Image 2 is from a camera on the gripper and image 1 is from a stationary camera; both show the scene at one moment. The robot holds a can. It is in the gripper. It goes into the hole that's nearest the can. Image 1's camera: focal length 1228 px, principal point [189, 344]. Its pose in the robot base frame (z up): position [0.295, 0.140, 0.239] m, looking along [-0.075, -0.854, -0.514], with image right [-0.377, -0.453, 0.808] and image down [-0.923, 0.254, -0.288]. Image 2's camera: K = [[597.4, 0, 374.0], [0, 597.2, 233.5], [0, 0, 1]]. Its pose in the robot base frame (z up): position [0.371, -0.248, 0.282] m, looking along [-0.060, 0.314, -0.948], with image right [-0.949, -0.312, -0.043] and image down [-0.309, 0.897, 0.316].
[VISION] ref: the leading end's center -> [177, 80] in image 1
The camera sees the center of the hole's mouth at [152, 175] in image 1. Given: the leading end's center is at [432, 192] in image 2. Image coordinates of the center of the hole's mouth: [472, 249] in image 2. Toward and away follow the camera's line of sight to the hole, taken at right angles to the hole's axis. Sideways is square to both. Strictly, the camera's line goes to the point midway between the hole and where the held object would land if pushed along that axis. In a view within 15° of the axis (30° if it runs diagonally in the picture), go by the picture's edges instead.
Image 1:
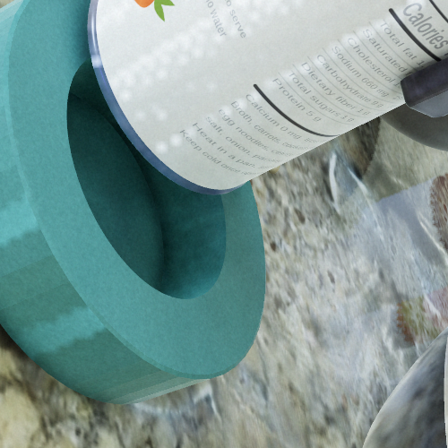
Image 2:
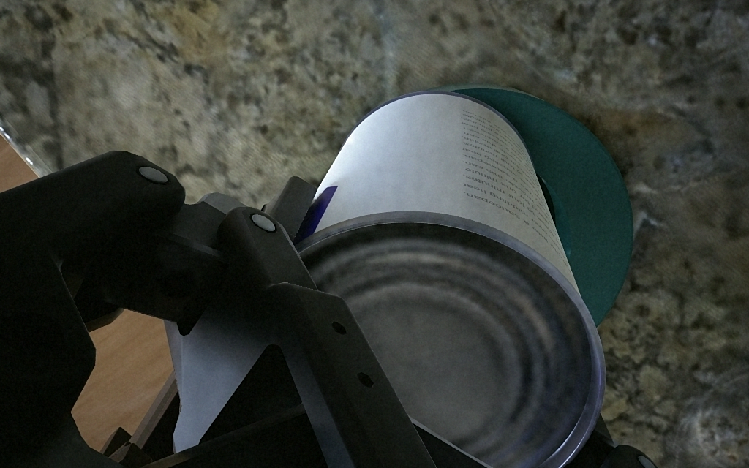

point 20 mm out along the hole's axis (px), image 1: [207, 150]
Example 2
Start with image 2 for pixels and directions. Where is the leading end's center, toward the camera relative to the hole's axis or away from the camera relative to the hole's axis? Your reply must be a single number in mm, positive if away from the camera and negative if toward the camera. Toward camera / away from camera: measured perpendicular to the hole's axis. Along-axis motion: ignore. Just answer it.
-30
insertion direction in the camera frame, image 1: [-0.81, 0.29, 0.51]
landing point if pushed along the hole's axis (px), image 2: [431, 185]
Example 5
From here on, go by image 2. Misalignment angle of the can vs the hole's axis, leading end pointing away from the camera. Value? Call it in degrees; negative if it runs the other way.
-5
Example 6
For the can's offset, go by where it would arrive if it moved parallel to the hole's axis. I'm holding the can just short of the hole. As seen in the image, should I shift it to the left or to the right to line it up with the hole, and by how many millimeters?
To the right, 9 mm
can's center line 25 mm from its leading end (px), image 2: [429, 218]
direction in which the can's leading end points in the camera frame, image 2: [0.12, -0.42, 0.90]
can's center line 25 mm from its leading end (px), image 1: [239, 44]
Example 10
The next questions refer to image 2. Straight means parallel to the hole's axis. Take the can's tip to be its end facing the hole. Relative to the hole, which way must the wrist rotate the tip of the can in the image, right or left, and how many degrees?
Left, 6 degrees
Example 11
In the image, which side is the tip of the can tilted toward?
Right
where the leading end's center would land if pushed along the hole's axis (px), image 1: [152, 93]
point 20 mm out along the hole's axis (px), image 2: [478, 268]
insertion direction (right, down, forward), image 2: [0.04, -0.32, 0.95]
